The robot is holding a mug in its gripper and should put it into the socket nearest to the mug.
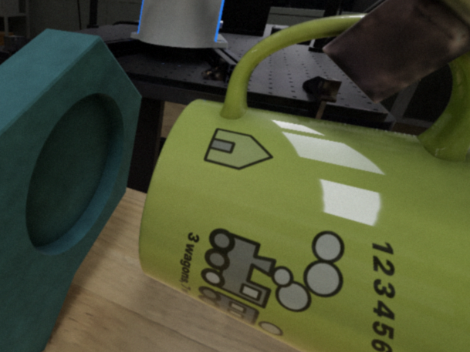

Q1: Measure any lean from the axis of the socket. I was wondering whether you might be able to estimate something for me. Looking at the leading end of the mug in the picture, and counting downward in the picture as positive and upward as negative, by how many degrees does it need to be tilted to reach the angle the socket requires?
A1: -2°
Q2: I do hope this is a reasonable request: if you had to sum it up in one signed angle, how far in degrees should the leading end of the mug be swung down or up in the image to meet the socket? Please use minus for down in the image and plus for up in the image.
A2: +2°
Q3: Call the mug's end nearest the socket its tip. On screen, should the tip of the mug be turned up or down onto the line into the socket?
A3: up
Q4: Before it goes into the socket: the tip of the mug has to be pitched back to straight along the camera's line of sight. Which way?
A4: Toward the lens
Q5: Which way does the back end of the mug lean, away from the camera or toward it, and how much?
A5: Toward the camera, 2 degrees.
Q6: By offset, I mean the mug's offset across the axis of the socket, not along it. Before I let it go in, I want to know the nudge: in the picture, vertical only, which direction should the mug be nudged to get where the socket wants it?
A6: Down
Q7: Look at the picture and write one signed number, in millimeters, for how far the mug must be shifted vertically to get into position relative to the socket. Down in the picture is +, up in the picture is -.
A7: +11 mm
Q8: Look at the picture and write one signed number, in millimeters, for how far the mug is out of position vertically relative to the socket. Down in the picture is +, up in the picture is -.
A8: -11 mm
